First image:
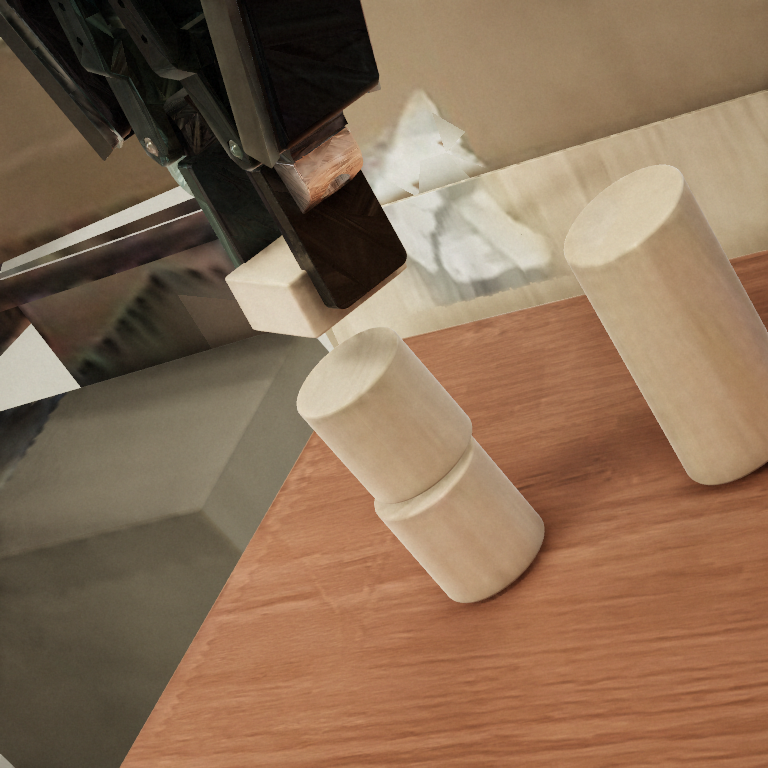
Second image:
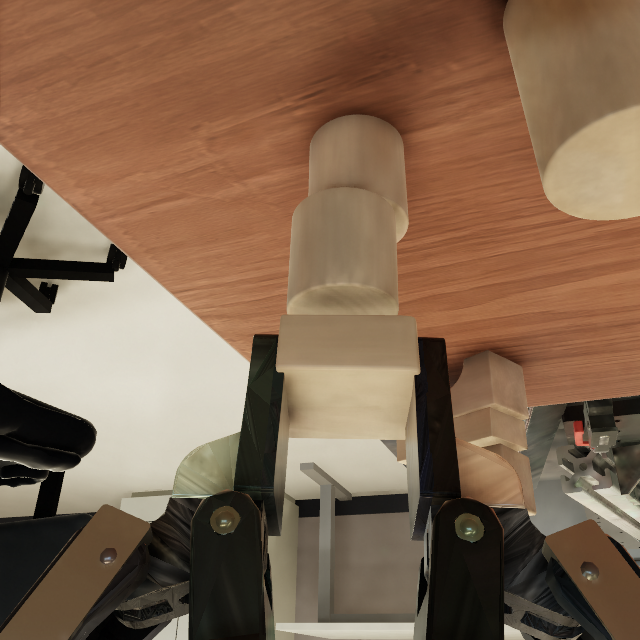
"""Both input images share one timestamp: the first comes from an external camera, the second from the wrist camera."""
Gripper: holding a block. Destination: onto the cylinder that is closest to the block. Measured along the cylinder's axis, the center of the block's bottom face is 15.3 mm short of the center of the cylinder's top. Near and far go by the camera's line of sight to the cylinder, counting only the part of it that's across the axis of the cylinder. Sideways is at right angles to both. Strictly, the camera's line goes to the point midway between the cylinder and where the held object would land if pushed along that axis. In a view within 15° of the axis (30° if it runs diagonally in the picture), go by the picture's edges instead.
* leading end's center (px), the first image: (331, 298)
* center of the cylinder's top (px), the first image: (345, 370)
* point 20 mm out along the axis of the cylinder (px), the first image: (292, 310)
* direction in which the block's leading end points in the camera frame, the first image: [0.46, 0.81, 0.36]
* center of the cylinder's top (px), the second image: (341, 313)
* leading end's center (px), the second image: (348, 354)
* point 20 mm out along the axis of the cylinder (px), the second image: (341, 386)
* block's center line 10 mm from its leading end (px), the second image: (348, 389)
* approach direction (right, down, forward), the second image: [0.02, -0.88, 0.48]
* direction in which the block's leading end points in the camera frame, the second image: [0.03, -0.76, 0.65]
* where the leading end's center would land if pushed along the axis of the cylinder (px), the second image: (348, 297)
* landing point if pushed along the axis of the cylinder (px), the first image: (371, 345)
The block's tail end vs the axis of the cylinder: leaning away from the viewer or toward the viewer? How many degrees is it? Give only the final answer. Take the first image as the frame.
4.4° away
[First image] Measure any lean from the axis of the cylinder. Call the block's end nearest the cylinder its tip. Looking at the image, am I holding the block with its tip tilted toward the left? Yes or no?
Yes
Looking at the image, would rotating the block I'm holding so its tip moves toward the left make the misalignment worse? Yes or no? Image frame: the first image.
Yes
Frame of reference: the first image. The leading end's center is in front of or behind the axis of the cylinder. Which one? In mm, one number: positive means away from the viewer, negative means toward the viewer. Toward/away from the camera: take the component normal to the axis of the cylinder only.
1.1
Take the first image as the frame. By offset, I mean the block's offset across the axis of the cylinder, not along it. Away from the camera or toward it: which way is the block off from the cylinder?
away
